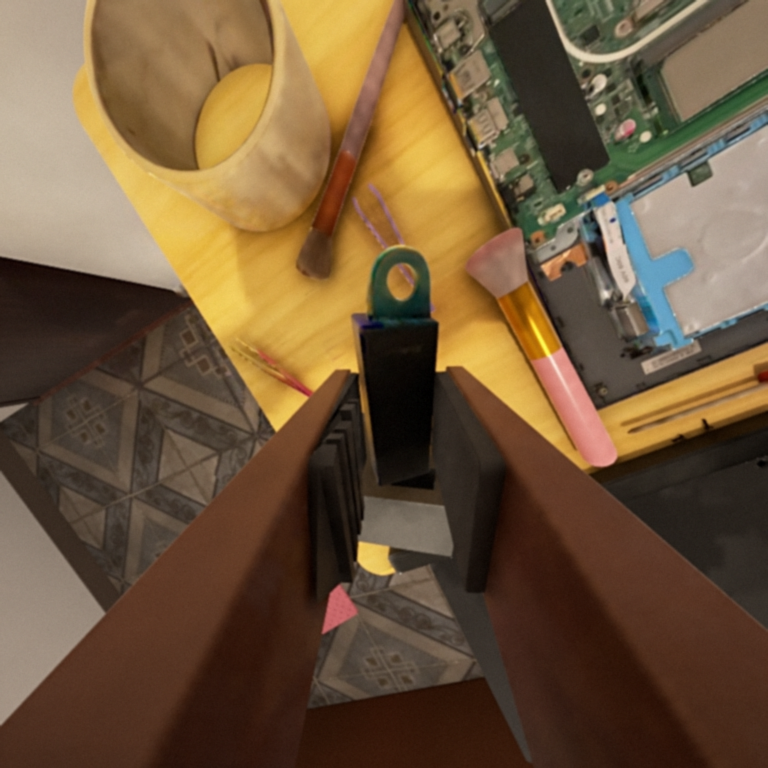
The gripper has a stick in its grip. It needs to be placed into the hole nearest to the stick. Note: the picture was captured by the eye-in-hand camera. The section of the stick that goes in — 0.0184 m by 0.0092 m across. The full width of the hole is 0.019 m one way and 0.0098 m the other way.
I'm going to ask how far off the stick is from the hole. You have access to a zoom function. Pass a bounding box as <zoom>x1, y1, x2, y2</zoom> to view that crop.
<zoom>260, 290, 550, 580</zoom>
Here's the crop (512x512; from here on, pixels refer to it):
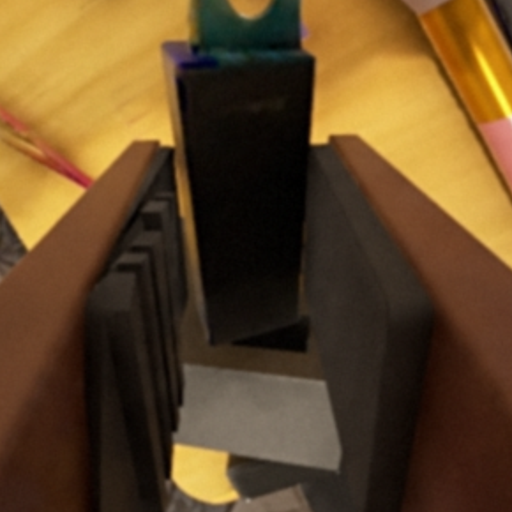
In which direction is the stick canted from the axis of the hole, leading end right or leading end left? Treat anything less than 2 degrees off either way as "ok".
ok
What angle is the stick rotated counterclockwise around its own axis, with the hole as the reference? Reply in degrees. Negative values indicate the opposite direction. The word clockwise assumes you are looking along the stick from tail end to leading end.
26.4
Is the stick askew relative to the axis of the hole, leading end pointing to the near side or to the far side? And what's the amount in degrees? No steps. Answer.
far side, 0.3 degrees
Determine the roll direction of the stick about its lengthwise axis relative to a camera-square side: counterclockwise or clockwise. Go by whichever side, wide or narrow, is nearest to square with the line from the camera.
counterclockwise
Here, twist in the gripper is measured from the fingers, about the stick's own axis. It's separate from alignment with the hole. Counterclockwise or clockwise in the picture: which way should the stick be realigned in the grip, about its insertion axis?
clockwise
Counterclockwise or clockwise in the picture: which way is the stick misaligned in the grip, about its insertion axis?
counterclockwise
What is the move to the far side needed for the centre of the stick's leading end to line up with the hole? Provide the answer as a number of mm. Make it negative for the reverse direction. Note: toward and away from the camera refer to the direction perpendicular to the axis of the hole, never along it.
6.3
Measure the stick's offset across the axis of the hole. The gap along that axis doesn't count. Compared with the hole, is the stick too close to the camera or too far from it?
Too close
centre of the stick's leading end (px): (247, 317)
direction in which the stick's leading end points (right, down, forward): [0.05, 0.83, 0.55]
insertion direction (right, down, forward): [0.06, 0.84, 0.55]
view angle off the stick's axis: 37.2 degrees
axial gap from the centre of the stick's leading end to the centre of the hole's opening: 12.2 mm
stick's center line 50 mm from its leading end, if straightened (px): (240, 75)
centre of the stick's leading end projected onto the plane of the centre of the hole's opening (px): (249, 354)
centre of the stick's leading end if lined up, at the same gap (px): (267, 292)
